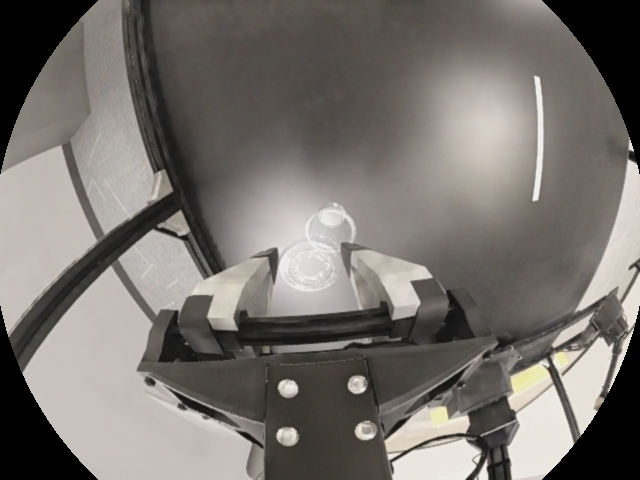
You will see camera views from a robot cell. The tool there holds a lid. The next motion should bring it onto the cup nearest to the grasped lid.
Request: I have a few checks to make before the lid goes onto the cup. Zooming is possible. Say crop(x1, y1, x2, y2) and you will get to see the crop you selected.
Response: crop(250, 190, 380, 320)
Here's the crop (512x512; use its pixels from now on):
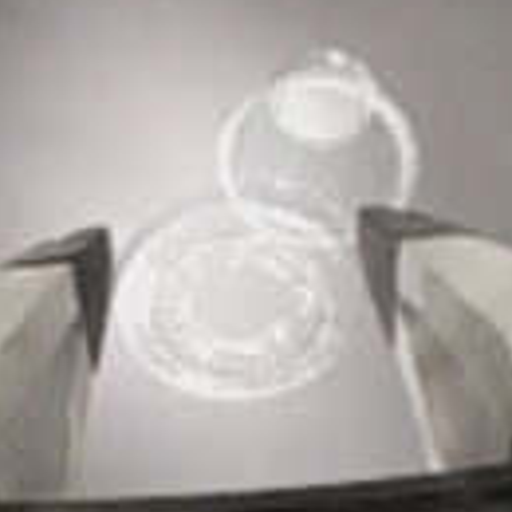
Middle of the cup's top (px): (316, 166)
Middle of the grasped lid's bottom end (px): (237, 286)
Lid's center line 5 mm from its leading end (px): (238, 303)
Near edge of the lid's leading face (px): (251, 173)
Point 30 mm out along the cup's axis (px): (308, 244)
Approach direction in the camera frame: [0.09, -0.51, 0.86]
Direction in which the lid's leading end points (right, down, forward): [-0.08, -0.50, 0.86]
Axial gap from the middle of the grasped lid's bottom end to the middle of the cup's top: 38.7 mm
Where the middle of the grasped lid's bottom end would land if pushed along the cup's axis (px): (258, 181)

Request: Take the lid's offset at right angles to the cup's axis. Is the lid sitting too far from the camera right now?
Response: Yes

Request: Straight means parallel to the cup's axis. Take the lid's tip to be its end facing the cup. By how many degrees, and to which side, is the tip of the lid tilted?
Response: 9° to the left

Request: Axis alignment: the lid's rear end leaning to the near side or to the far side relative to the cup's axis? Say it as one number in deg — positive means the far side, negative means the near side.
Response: -2
